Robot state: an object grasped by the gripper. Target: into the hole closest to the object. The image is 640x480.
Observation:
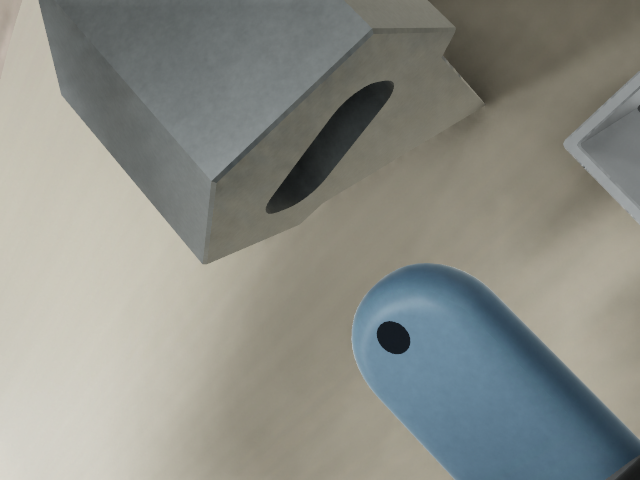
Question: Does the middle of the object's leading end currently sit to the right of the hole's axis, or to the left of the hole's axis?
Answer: left
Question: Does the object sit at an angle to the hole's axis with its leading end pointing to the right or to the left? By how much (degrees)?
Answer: left, 2°
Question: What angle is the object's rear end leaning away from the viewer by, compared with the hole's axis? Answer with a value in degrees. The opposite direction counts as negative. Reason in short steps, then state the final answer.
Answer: Leading end at (374, 284)
30 mm back along its center line: (490, 405)
If it were straight, that would be at (488, 411)
The difference has a component of 2.2 px away from the viewer
At about 0.87 px/mm, that's 2.2 / 0.87 = 2.5 mm
Its rear end leans asin(2.5 / 30) = 5° that way, so its leading end points toward the viewer
Answer: 5
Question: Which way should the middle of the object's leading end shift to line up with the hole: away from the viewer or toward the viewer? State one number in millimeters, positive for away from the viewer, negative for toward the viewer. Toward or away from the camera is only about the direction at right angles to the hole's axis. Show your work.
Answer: Leading end at (374, 284), hole at (328, 150)
Gap along the axis ≈ 26.0 mm
Pushed straight in, it lands at (285, 184)
Its miss has a component of 4.4 px toward the viewer
Scale that way ≈ 1.49 px/mm
Offset = 4.4 / 1.49 = 3.0 mm
Answer: 3.0
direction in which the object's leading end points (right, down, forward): [-0.68, -0.72, 0.12]
